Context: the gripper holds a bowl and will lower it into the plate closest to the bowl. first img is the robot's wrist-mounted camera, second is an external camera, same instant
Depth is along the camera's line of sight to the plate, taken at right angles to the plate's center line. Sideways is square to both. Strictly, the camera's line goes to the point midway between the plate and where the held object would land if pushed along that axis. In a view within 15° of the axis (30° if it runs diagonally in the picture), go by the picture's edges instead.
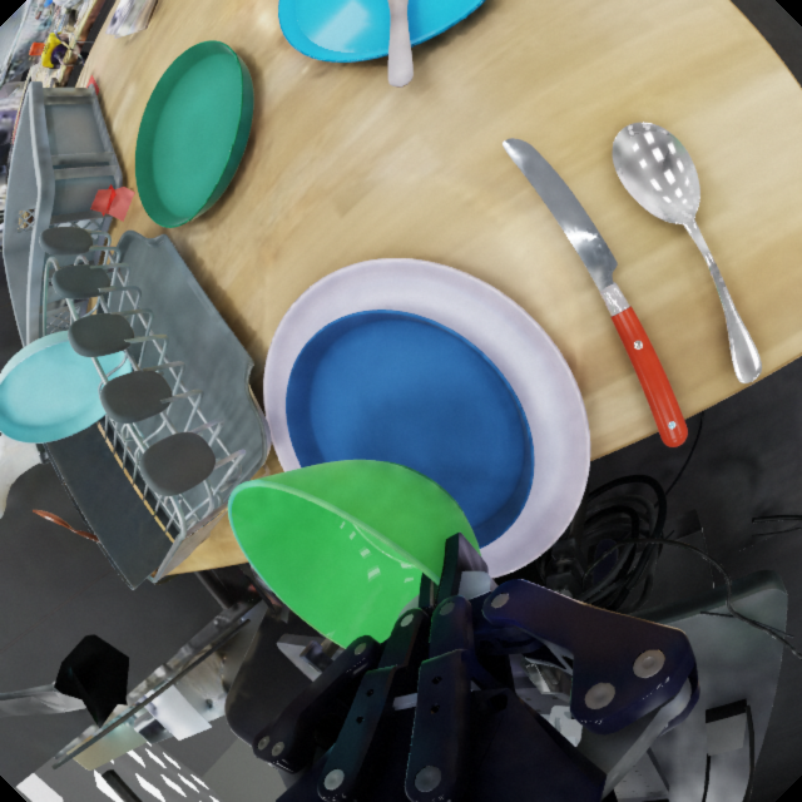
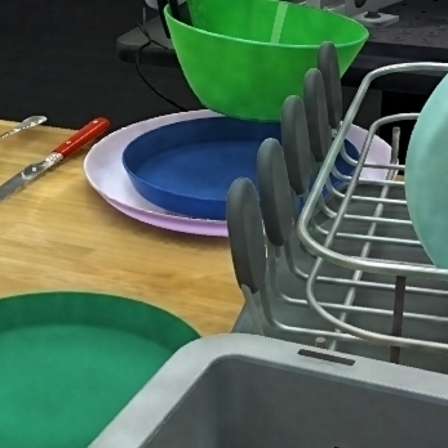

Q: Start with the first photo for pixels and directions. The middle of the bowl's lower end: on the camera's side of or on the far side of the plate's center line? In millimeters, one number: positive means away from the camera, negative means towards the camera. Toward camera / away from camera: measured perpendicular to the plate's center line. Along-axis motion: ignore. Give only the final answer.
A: 9.8
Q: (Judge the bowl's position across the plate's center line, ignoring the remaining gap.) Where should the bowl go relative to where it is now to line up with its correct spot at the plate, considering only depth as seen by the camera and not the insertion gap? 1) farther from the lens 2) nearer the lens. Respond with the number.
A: 2
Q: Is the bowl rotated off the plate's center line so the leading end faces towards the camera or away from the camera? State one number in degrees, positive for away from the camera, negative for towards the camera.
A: -7
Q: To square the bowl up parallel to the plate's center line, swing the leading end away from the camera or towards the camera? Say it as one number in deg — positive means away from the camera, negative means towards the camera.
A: 7
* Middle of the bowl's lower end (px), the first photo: [404, 517]
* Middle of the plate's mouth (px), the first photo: [392, 451]
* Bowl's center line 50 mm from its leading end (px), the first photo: [361, 577]
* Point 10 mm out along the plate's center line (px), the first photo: [385, 458]
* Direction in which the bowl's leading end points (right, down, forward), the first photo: [0.47, -0.46, 0.75]
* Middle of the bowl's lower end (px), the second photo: [253, 105]
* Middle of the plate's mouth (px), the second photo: [240, 154]
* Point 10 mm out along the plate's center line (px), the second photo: [240, 142]
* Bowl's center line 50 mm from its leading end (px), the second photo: [262, 43]
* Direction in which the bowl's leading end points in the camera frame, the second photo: [-0.09, 0.91, 0.41]
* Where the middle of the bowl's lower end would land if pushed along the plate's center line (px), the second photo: [252, 140]
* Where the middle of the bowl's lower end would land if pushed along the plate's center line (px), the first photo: [423, 491]
